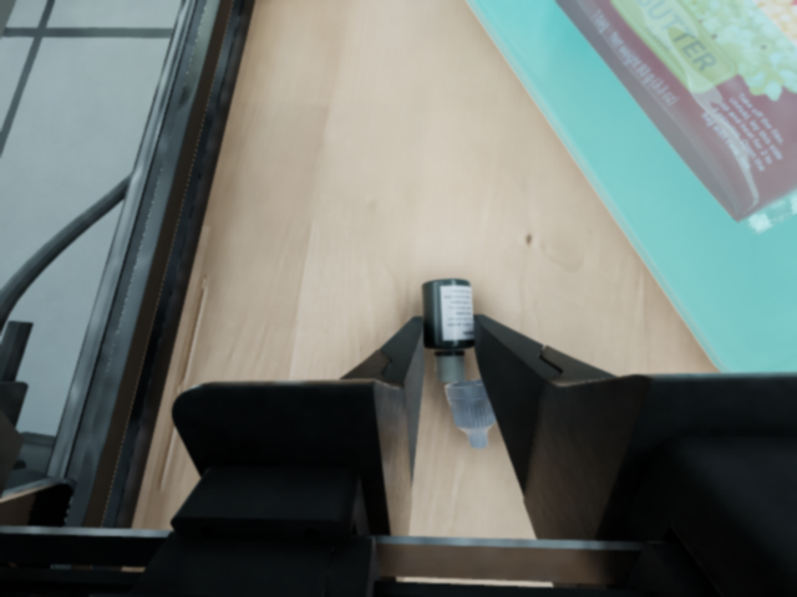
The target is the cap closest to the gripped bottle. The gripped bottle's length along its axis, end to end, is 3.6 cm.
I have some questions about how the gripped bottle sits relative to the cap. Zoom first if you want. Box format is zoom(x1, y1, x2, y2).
zoom(370, 270, 510, 410)
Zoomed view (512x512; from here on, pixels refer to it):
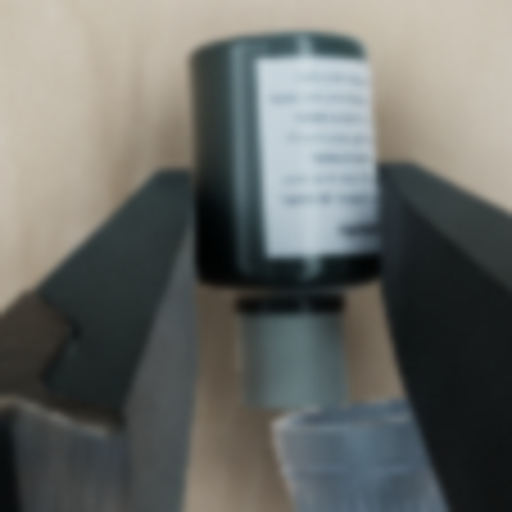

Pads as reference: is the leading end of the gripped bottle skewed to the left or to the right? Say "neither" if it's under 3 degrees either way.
neither

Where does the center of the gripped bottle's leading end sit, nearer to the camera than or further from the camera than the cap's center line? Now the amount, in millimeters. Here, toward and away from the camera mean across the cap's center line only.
Can't tell exactly from this view: somewhere between 5.0 mm nearer and 9.0 mm further. A closer look or another angle would help.

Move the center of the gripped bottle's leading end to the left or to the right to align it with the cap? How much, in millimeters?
Right, 6.0 mm

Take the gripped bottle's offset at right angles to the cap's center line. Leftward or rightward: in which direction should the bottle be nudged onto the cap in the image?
Rightward

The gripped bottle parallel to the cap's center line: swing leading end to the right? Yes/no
Yes

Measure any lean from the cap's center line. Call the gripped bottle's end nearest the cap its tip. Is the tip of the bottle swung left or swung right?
It's swung left.

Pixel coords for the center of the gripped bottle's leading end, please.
x=293, y=400

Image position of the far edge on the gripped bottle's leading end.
x=293, y=392

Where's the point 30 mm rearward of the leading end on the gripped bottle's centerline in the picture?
x=277, y=104

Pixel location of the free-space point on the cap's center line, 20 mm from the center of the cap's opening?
x=321, y=215

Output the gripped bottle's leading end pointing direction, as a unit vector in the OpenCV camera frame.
[0.03, 0.99, -0.13]

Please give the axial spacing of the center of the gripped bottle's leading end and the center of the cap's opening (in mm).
2.1 mm

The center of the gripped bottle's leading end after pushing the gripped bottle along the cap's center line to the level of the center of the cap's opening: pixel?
x=297, y=422
